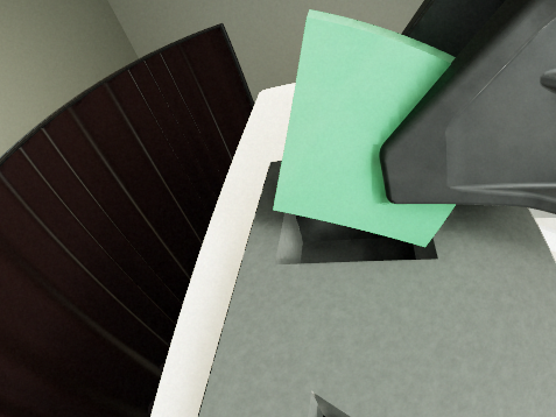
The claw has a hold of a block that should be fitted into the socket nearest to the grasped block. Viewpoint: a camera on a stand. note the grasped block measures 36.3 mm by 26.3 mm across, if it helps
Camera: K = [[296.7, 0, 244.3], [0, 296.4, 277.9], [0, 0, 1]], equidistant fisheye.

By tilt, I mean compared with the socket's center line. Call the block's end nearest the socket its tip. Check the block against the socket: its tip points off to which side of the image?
Left
